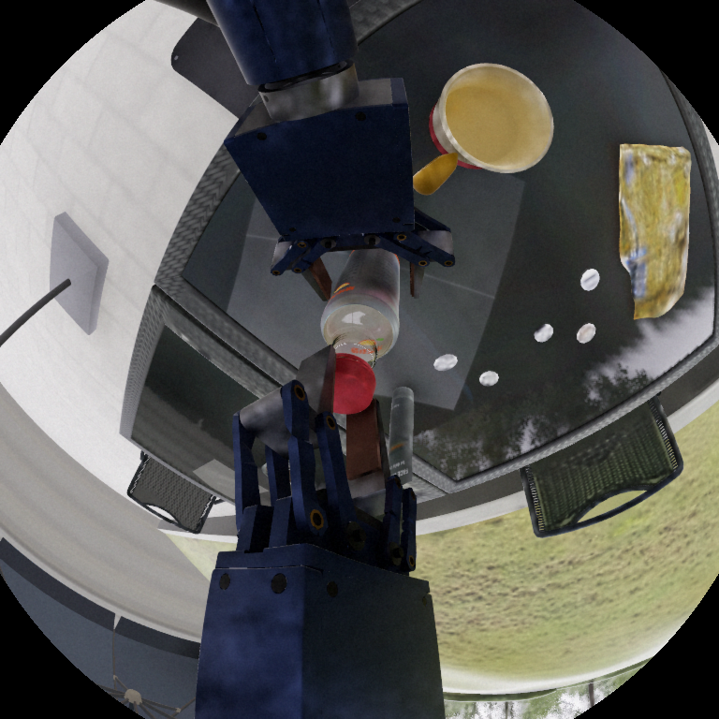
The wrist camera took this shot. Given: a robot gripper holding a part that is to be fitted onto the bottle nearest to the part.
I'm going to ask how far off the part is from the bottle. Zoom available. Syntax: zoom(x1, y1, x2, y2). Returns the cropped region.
zoom(290, 320, 390, 420)
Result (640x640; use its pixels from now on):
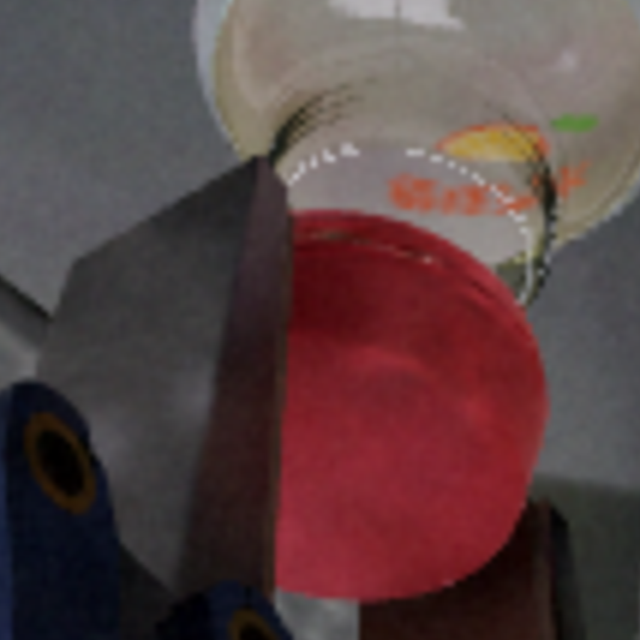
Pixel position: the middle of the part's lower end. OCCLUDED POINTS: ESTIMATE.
[353, 347]
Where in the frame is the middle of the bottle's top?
[396, 258]
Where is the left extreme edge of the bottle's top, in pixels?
[253, 225]
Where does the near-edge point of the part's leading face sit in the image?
[384, 207]
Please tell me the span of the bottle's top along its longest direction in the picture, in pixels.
289 px
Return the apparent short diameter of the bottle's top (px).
218 px
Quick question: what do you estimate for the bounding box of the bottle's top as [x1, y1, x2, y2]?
[254, 141, 541, 364]
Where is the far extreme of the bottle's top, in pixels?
[372, 360]
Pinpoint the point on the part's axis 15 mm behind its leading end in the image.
[327, 459]
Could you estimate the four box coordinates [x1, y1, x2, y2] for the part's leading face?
[168, 200, 542, 476]
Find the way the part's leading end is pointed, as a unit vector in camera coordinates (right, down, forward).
[0.12, -0.65, 0.75]
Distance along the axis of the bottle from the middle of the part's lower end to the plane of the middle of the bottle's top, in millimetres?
11.5 mm
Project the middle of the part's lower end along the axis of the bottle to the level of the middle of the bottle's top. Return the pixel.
[371, 272]
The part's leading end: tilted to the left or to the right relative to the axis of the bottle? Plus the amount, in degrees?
0 degrees
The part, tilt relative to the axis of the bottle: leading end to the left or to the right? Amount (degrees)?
0 degrees
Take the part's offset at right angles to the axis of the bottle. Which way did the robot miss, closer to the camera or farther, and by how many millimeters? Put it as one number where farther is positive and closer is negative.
+2.7 mm
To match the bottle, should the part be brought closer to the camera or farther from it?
Closer
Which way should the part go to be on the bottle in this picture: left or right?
right
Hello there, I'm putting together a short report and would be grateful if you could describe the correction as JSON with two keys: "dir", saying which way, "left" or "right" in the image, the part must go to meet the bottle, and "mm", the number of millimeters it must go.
{"dir": "right", "mm": 2.2}
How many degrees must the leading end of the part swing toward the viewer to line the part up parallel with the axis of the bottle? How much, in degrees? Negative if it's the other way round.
-1
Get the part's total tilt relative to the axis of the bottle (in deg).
1 degree
